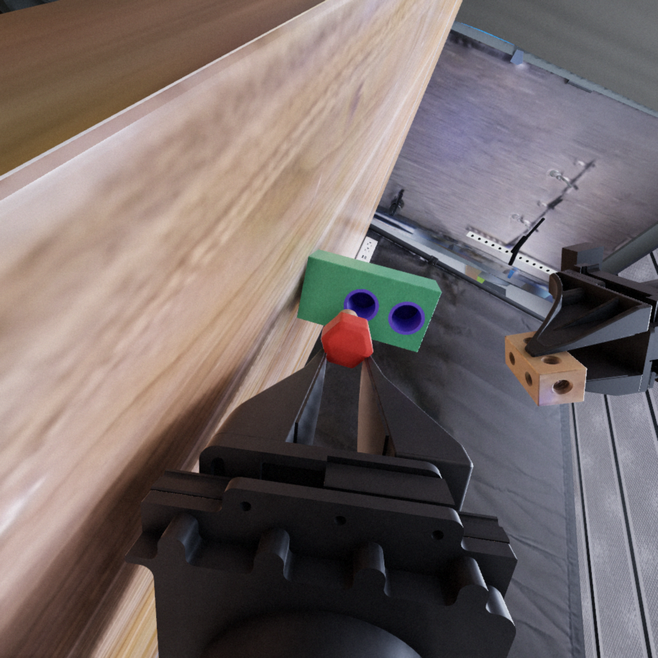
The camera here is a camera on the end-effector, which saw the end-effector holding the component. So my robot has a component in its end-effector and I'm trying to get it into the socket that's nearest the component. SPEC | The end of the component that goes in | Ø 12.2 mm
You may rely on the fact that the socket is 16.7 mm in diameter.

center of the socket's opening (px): (361, 306)
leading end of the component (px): (347, 318)
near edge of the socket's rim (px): (365, 292)
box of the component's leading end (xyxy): [336, 308, 357, 327]
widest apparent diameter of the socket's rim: 28 px
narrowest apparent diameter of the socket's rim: 27 px
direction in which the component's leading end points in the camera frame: [0.06, -0.42, 0.90]
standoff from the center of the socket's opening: 7.2 mm
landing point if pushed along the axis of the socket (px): (348, 314)
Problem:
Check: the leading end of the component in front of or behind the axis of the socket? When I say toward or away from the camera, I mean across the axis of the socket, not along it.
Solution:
behind
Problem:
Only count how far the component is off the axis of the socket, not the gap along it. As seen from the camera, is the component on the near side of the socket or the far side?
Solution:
far
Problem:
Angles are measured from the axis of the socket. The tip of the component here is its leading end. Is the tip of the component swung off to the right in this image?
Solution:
No.
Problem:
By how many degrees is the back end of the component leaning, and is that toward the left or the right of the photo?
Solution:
8°, toward the right.
